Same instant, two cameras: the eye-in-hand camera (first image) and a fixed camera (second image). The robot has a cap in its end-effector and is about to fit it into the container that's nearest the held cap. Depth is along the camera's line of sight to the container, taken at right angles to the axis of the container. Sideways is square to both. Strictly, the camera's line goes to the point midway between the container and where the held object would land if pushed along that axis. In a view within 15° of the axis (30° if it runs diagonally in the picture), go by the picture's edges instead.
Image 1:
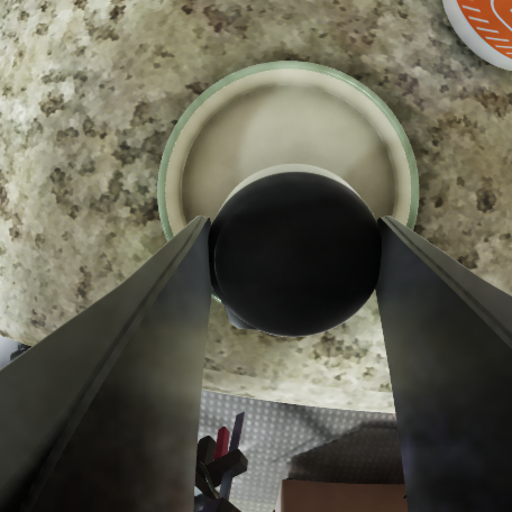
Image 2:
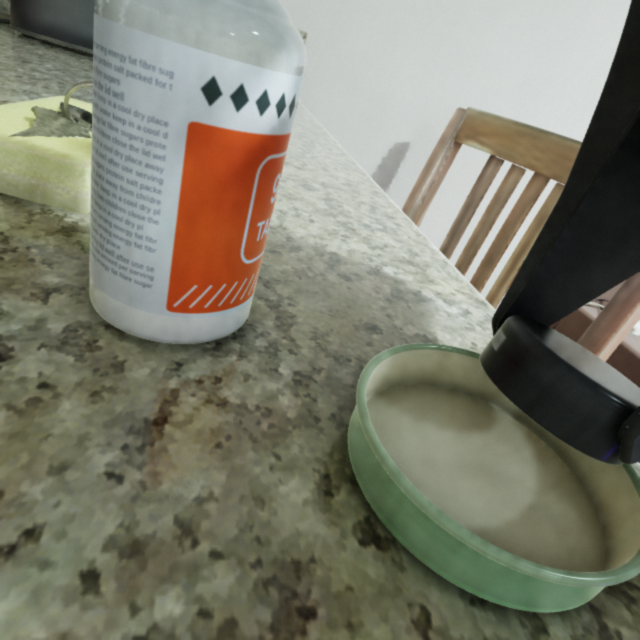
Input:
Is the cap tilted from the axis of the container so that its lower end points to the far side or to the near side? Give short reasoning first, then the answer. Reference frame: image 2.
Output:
Lower end at [547, 403]
10 mm back along its center line: [574, 373]
If it were straight, that would be at [568, 373]
The difference has a component of 3.3 px to the far side
At about 1.59 px/mm, that's 3.3 / 1.59 = 2.1 mm
Its top leans asin(2.1 / 10) = 12° that way, so its lower end points to the near side
=> near side

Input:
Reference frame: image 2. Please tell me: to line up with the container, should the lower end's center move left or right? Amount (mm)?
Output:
left, 5.4 mm

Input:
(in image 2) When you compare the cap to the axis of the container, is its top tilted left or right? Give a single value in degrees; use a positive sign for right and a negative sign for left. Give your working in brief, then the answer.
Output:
Lower end at [547, 403]
10 mm back along its center line: [574, 373]
If it were straight, that would be at [568, 373]
The difference has a component of 4.8 px right
At about 4.63 px/mm, that's 4.8 / 4.63 = 1.0 mm
Its top leans asin(1.0 / 10) = 6° that way, so its lower end points left
=> 6

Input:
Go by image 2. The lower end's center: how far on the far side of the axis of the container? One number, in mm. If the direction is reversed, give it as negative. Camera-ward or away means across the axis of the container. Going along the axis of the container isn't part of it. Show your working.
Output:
Lower end at [547, 403], container at [499, 430]
Gap along the axis ≈ 7.3 mm
Pushed straight in, it lands at [533, 424]
Its miss has a component of 23.6 px to the far side
Scale that way ≈ 2.01 px/mm
Offset = 23.6 / 2.01 = 11.7 mm
=> 11.7
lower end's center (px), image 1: [293, 242]
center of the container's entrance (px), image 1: [288, 191]
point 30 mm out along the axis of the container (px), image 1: [288, 190]
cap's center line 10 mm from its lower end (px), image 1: [295, 257]
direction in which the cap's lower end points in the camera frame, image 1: [-0.04, -0.35, 0.93]
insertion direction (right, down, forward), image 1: [-0.03, -0.12, 0.99]
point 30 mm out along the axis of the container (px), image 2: [564, 332]
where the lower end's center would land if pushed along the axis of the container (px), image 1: [293, 238]

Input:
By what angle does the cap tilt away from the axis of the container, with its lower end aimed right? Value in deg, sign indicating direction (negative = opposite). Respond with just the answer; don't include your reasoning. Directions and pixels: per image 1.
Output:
-1

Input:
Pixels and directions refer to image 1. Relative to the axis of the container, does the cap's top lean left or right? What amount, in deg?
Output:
right, 1°
